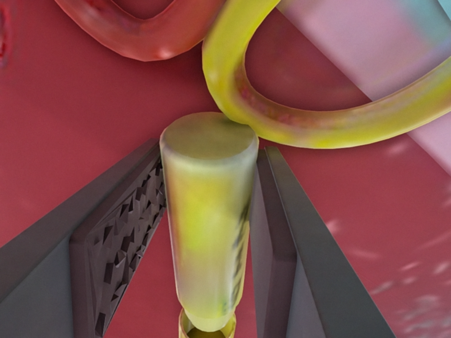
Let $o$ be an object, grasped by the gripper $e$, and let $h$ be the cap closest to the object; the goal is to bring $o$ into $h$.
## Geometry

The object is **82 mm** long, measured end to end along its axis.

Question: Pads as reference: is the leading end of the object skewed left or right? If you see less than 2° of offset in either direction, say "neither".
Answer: neither
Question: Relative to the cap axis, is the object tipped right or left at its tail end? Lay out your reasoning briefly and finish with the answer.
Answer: Leading end at (210, 310)
50 mm back along its center line: (209, 224)
If it were straight, that would be at (218, 221)
The difference has a component of 8.6 px left
At about 3.29 px/mm, that's 8.6 / 3.29 = 2.6 mm
Its tail end leans asin(2.6 / 50) = 3° that way, so its leading end points right
Answer: left
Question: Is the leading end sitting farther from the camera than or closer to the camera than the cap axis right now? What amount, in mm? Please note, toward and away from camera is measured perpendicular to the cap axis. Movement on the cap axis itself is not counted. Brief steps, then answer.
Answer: Leading end at (210, 310), cap at (207, 319)
Gap along the axis ≈ 11.3 mm
Pushed straight in, it lands at (208, 324)
Its miss has a component of 4.9 px closer to the camera
Scale that way ≈ 2.32 px/mm
Offset = 4.9 / 2.32 = 2.1 mm
Answer: 2.1 mm closer
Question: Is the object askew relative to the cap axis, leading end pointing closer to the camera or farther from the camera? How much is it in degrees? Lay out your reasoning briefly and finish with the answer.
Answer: If it were straight, the object would be seen about 30° from end-on
It's seen about 29° from end-on
Its tail end leans 30 - 29 = 1° closer to the camera, so its leading end points farther from the camera
Answer: 1° farther
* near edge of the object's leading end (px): (207, 331)
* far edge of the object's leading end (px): (211, 290)
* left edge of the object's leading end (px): (188, 308)
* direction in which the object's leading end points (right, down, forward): [-0.03, 0.78, 0.62]
